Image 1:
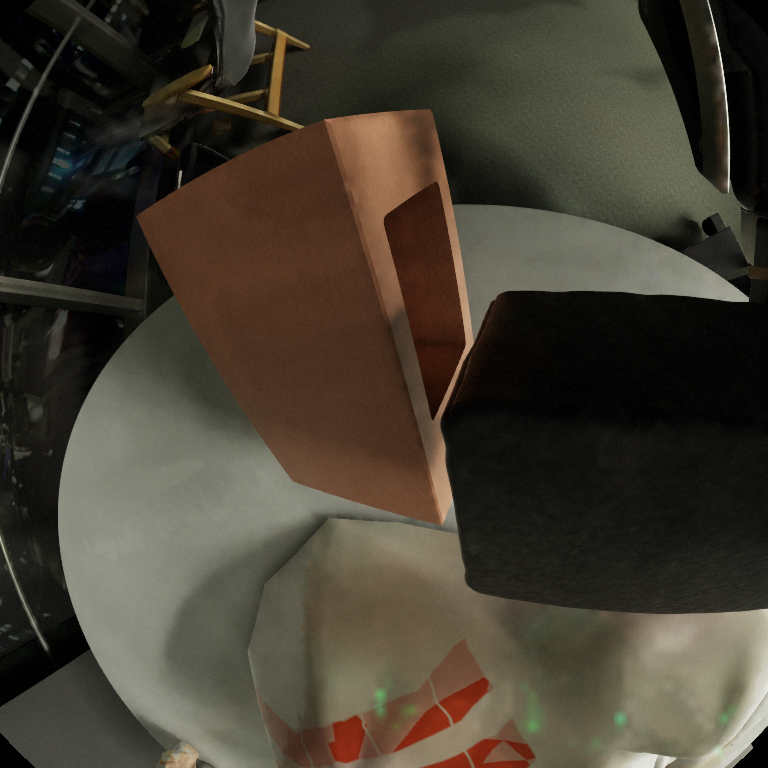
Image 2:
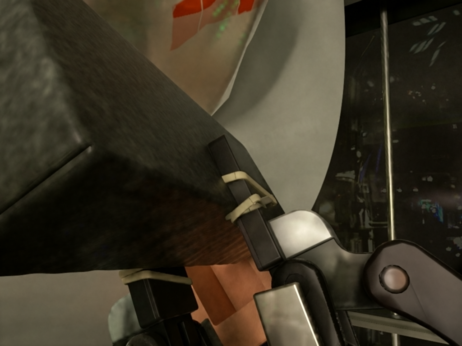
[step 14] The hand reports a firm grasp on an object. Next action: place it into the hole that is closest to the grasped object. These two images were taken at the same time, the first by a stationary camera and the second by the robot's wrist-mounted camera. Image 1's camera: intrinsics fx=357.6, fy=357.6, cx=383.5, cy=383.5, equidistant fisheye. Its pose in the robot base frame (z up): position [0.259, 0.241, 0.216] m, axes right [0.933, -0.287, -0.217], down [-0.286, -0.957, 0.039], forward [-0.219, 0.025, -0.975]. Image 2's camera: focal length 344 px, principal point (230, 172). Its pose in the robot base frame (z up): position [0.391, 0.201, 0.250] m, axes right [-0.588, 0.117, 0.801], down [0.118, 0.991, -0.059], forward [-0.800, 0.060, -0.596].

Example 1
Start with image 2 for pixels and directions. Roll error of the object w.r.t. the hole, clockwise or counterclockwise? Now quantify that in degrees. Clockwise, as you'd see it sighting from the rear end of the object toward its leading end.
6 deg clockwise
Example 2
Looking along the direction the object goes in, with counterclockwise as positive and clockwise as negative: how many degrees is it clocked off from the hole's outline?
-6°
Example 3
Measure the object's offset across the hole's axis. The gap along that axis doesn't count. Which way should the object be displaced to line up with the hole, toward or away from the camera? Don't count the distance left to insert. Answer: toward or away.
away
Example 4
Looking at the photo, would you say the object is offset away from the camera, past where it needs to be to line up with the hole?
No
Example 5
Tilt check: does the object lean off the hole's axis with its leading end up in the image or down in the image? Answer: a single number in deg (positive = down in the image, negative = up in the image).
-3
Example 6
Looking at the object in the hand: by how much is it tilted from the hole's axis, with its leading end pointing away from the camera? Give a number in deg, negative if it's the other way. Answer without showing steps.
0
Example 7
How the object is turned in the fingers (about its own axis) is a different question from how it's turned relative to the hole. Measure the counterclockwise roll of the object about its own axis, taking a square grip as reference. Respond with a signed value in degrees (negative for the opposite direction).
4
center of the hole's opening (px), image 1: (437, 298)
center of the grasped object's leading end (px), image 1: (478, 455)
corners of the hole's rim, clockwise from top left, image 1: (381, 217), (437, 179), (466, 345), (432, 423)
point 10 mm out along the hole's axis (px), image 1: (479, 299)
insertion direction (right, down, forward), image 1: [-0.88, -0.10, 0.47]
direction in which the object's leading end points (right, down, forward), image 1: [-0.88, -0.05, 0.47]
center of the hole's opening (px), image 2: (214, 265)
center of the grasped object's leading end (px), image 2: (241, 203)
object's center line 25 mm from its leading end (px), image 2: (221, 194)
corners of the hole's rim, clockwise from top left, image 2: (169, 244), (214, 208), (266, 289), (214, 327)
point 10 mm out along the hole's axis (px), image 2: (206, 264)
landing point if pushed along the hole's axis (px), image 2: (251, 209)
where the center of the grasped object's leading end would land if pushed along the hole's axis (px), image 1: (393, 440)
